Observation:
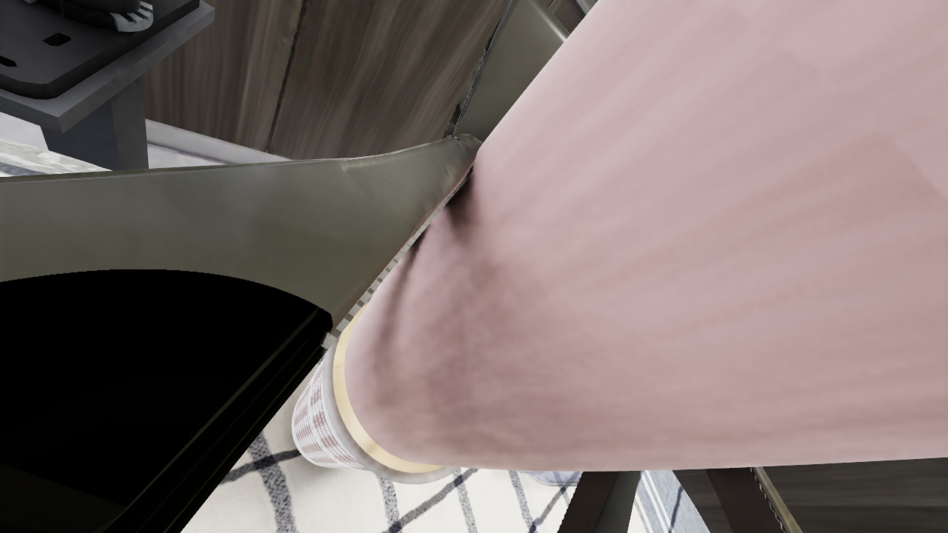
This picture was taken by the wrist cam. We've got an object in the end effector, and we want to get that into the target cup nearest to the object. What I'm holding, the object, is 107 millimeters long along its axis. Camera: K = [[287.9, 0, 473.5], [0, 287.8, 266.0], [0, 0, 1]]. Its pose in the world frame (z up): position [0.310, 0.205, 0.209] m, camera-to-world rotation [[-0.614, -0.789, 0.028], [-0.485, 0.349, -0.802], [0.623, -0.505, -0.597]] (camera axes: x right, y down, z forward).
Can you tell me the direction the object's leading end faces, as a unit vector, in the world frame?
[0.00, 0.00, -1.00]
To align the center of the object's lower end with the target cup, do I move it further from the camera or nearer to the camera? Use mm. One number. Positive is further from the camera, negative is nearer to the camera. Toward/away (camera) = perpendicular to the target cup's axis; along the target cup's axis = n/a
+5.1
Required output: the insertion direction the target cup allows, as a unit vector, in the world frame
[0.00, 0.00, -1.00]
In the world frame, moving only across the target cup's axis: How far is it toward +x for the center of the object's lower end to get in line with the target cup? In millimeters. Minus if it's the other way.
-1.2
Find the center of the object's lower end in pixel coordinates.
(426, 366)
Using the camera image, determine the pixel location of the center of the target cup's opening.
(425, 366)
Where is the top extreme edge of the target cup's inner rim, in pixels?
(388, 290)
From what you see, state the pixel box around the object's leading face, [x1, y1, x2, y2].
[342, 293, 486, 463]
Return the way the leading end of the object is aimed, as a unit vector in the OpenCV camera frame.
[-0.63, 0.50, 0.59]
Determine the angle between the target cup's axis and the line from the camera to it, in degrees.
35 degrees
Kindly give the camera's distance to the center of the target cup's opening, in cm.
12.1 cm
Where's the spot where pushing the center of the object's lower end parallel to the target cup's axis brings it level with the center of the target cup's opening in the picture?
(415, 372)
